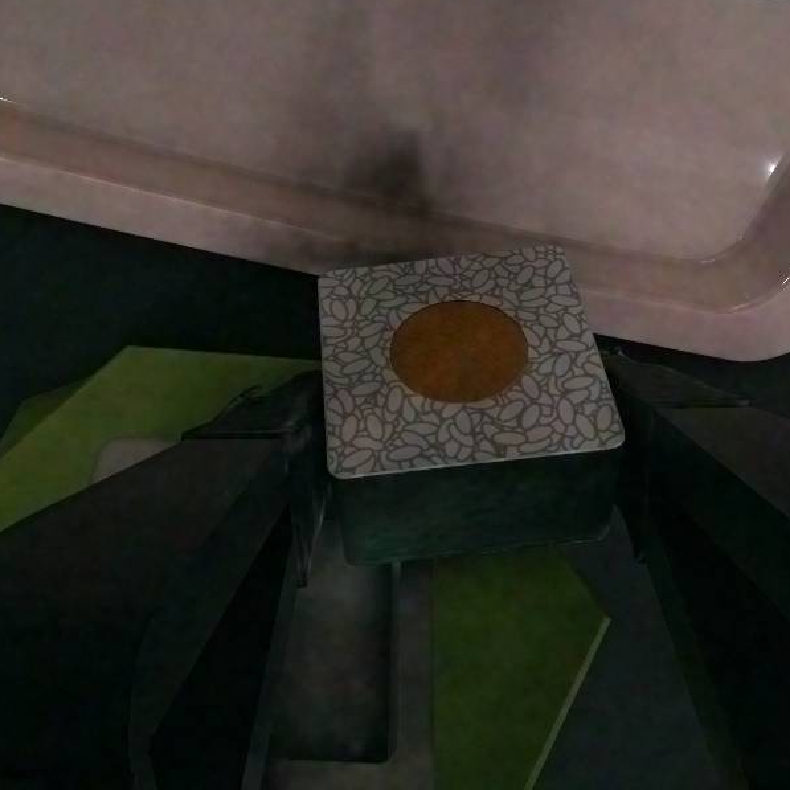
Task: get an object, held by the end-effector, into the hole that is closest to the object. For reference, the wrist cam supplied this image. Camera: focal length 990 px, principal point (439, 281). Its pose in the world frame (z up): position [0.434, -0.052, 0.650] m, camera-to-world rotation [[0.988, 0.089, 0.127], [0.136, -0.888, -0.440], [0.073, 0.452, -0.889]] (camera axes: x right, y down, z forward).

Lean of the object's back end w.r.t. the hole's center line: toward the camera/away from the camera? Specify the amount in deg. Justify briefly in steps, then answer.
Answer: Leading end at (460, 443)
20 mm back along its center line: (458, 353)
If it were straight, that would be at (482, 354)
The difference has a component of 1.3 px toward the camera
At about 5.51 px/mm, that's 1.3 / 5.51 = 0.2 mm
Its back end leans asin(0.2 / 20) = 1° that way, so its leading end points away from the camera
Answer: Toward, 1°
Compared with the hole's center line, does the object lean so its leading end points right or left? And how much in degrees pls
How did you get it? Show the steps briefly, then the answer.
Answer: Leading end at (460, 443)
20 mm back along its center line: (458, 353)
If it were straight, that would be at (482, 354)
The difference has a component of 24.6 px left
At about 7.41 px/mm, that's 24.6 / 7.41 = 3.3 mm
Its back end leans asin(3.3 / 20) = 9° that way, so its leading end points right
Answer: Right, 9°
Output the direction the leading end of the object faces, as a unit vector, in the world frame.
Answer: [0.18, -0.94, -0.29]
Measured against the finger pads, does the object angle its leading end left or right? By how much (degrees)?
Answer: 0°
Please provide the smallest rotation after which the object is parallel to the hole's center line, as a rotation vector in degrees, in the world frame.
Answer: [0, 3, -9]
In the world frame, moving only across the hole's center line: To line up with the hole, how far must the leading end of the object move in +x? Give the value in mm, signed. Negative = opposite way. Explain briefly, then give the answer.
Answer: Move right ≈ -26.4 mm, along [1.00, -0.01, 0.10]
Move away from the camera ≈ -24.2 mm, along [0.10, 0.30, -0.95]
x: -26.4 × 1.0 + -24.2 × 0.1 = -28.8 mm
Answer: -28.8
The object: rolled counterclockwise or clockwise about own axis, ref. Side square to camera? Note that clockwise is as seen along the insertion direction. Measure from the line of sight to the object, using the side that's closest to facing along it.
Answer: Counterclockwise
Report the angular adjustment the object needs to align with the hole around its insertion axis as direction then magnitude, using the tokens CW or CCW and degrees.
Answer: CW 7
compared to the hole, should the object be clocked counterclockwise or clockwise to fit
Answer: clockwise
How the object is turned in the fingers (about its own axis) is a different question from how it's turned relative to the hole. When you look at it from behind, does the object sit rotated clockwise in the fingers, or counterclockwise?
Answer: counterclockwise
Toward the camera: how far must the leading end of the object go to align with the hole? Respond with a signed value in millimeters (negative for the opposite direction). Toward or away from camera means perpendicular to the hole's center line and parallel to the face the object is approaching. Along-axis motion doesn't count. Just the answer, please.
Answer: 24.2
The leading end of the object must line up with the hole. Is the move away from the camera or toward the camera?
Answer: Toward
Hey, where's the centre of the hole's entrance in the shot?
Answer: (249, 597)
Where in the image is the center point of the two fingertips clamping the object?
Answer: (458, 376)
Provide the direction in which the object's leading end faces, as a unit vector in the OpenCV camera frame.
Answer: [0.03, 0.72, 0.70]
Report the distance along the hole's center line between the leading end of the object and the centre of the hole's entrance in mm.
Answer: 8.2 mm
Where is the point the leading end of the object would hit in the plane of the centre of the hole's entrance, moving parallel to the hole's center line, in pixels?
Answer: (452, 475)
